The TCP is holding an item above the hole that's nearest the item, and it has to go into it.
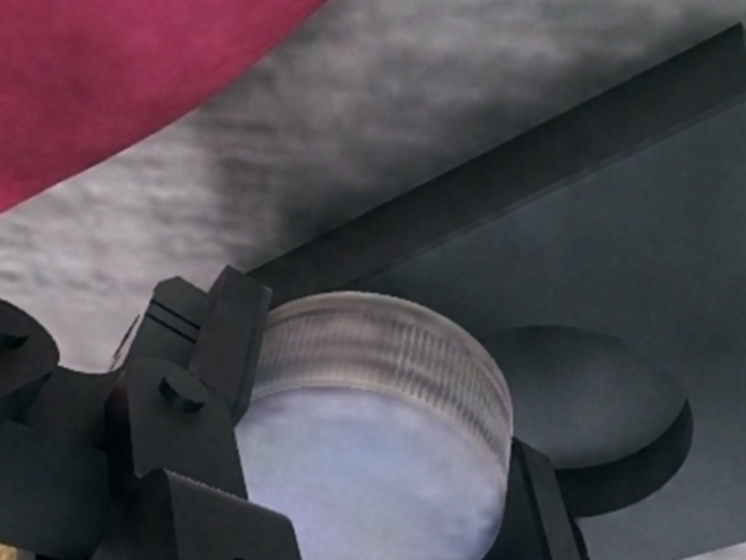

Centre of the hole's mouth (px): [549, 429]
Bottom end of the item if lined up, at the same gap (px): [545, 491]
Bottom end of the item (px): [364, 409]
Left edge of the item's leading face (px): [221, 391]
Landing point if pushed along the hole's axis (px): [377, 349]
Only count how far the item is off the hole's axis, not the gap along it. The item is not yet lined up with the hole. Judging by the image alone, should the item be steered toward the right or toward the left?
Toward the right
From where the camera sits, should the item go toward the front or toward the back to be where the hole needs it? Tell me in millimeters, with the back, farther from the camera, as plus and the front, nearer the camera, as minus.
+11.7 mm
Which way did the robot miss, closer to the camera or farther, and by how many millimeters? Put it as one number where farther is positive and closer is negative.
-11.7 mm
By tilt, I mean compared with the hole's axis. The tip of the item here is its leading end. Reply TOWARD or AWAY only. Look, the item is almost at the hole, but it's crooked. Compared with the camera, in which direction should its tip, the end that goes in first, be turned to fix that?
TOWARD
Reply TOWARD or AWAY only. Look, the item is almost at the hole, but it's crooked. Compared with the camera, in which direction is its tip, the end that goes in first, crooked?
AWAY
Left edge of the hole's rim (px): [411, 411]
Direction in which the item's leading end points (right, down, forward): [0.15, -0.64, 0.75]
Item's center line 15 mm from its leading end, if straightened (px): [347, 492]
